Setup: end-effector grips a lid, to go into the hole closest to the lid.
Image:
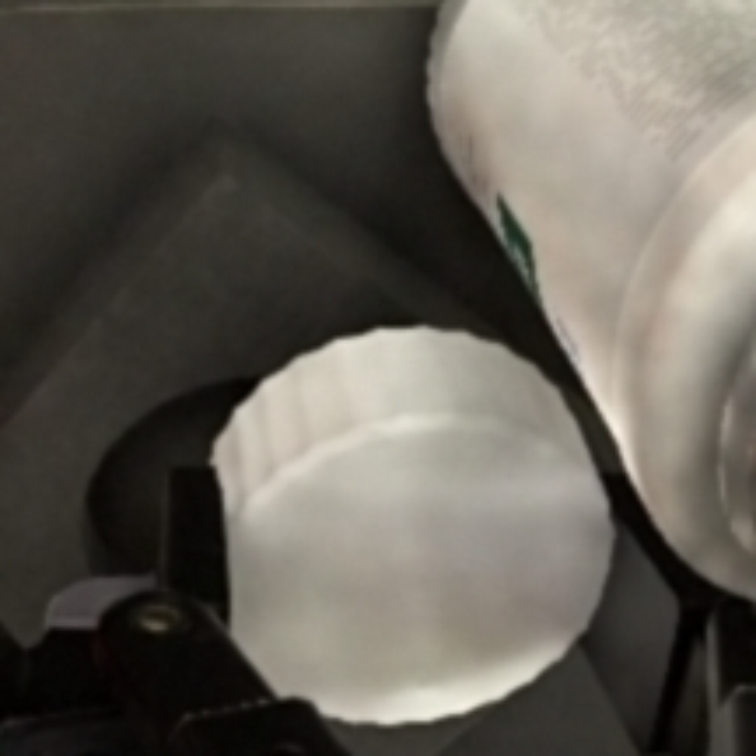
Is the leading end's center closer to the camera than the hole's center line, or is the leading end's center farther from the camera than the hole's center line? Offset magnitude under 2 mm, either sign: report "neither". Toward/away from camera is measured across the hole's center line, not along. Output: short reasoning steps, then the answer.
Leading end at (395, 493), hole at (260, 528)
Gap along the axis ≈ 12.8 mm
Pushed straight in, it lands at (379, 440)
Its miss has a component of 62.1 px closer to the camera
Scale that way ≈ 5.58 px/mm
Offset = 62.1 / 5.58 = 11.1 mm
So: Closer

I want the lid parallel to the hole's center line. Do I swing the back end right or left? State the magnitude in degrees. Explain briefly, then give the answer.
Leading end at (395, 493)
10 mm back along its center line: (407, 541)
If it were straight, that would be at (408, 539)
The difference has a component of 1.5 px left
At about 7.87 px/mm, that's 1.5 / 7.87 = 0.2 mm
Its back end leans asin(0.2 / 10) = 1° that way, so its leading end points right
So: 1 degree right
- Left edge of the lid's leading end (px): (206, 530)
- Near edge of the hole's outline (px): (223, 379)
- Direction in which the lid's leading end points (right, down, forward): [-0.02, -0.50, 0.86]
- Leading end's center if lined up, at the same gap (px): (267, 585)
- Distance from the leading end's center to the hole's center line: 22.4 mm
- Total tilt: 1 degree
